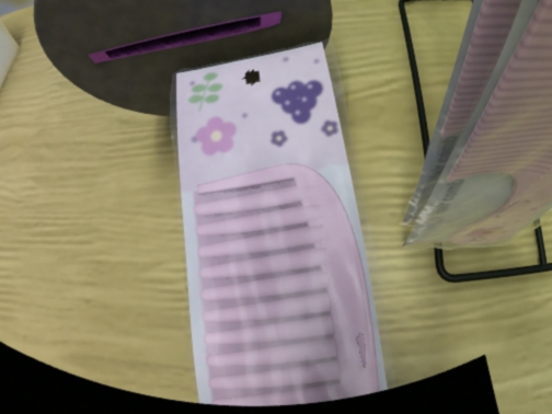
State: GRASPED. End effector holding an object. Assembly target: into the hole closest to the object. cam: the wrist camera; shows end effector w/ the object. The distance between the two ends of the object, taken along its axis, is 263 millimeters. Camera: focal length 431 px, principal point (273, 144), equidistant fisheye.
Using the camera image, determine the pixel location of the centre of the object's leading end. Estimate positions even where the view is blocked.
(249, 54)

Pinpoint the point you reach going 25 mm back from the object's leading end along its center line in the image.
(256, 110)

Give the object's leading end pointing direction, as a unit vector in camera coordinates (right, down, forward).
[-0.14, -0.90, 0.41]

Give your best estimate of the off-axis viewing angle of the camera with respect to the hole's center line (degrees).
48

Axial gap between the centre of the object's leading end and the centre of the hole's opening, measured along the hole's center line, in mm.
10 mm

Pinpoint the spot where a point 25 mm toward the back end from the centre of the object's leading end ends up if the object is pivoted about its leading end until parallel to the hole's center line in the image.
(252, 108)

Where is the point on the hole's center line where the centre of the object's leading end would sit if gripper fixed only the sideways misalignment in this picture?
(180, 58)

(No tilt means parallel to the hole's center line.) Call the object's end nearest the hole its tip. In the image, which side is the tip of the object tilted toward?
Left

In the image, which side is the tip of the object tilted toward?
Left

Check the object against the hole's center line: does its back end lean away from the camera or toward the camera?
away

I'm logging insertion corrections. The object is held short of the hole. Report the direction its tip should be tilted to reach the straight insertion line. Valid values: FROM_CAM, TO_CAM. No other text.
FROM_CAM

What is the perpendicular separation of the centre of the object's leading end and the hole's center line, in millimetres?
27
